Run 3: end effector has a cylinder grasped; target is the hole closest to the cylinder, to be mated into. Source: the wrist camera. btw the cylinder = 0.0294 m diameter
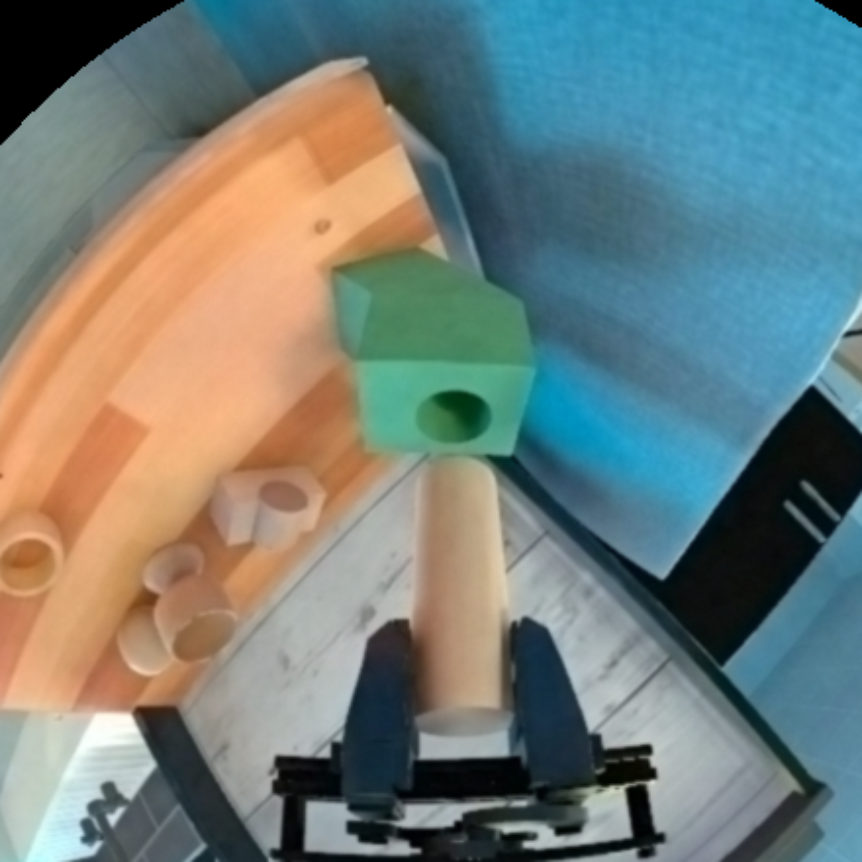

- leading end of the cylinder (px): (456, 485)
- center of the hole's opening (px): (453, 418)
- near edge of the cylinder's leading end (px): (455, 456)
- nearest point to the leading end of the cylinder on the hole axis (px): (454, 472)
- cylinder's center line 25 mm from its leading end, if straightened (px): (458, 544)
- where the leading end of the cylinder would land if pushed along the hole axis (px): (455, 432)
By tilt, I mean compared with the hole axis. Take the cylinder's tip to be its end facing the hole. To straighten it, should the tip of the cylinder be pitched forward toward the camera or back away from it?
The tip should be pitched forward toward the camera.
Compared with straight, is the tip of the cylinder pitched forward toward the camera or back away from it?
The tip is pitched back away from the camera.
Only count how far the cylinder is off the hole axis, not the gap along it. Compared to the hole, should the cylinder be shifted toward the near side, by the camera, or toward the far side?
Toward the near side, 8.2 mm.
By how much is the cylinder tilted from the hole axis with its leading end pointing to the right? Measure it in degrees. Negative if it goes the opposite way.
0
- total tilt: 9 deg
